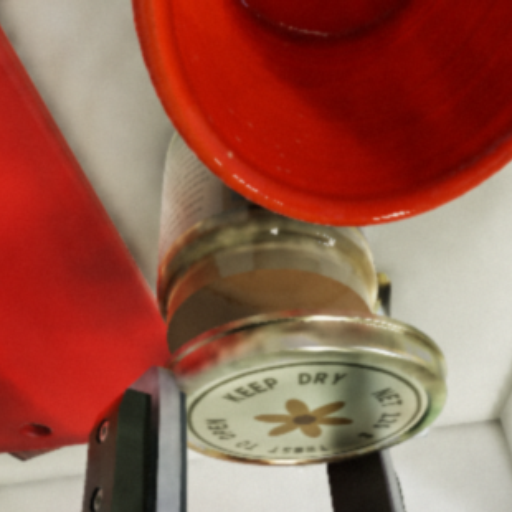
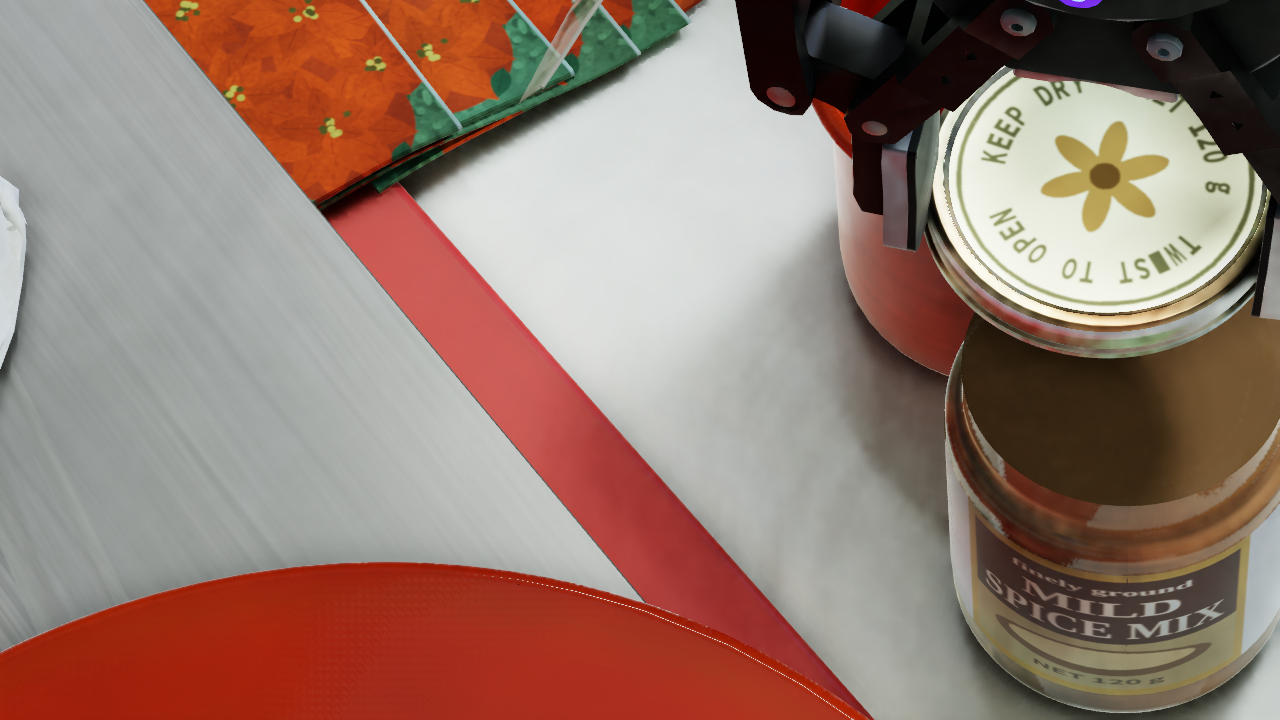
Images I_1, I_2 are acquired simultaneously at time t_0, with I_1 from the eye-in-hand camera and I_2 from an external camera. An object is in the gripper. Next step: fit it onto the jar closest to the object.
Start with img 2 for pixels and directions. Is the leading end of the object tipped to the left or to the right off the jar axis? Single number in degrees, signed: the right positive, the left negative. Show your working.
Leading end at (1103, 197)
10 mm back along its center line: (1105, 171)
If it were straight, that would be at (1104, 168)
The difference has a component of 1.3 px to the right
At about 5.08 px/mm, that's 1.3 / 5.08 = 0.3 mm
Its back end leans asin(0.3 / 10) = 2° that way, so its leading end points to the left
=> -2
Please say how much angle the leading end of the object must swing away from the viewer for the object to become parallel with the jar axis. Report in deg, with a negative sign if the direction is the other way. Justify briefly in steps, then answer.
Leading end at (1103, 197)
10 mm back along its center line: (1105, 171)
If it were straight, that would be at (1104, 168)
The difference has a component of 3.1 px toward the viewer
At about 4.12 px/mm, that's 3.1 / 4.12 = 0.8 mm
Its back end leans asin(0.8 / 10) = 5° that way, so its leading end points away from the viewer
=> -5
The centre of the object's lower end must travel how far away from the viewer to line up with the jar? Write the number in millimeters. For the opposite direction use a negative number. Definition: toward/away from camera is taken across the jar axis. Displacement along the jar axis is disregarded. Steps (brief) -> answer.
Img 2: leading end at (1103, 197), jar at (1125, 364)
Img 1: leading end at (302, 391), jar at (272, 342)
Let g be the gap along the axis, d the offset away from img 2's camera, and s the offset to the right in img 2
s ≈ -4.9 mm
In img 2 it looks 33.5 mm out along the axis: 0.54 g + 0.84 d = 33.5
In img 1 it looks 13.2 mm out along the axis: 0.8 g - 0.5 d + 0.33 s = 13.2
Solving: g = 31.0 mm, d = 20.0 mm
=> -20.0
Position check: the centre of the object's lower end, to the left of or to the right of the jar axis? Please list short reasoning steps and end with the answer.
Leading end at (1103, 197), jar at (1125, 364)
Gap along the axis ≈ 31.0 mm
Pushed straight on, it lands at (1102, 282)
Its miss has a component of 24.2 px to the left
Scale that way ≈ 4.89 px/mm
Offset = 24.2 / 4.89 = 4.9 mm
=> left
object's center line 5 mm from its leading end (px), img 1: (303, 408)
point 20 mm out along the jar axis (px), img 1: (276, 395)
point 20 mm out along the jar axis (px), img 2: (1126, 311)
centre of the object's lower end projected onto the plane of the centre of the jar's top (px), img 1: (292, 301)
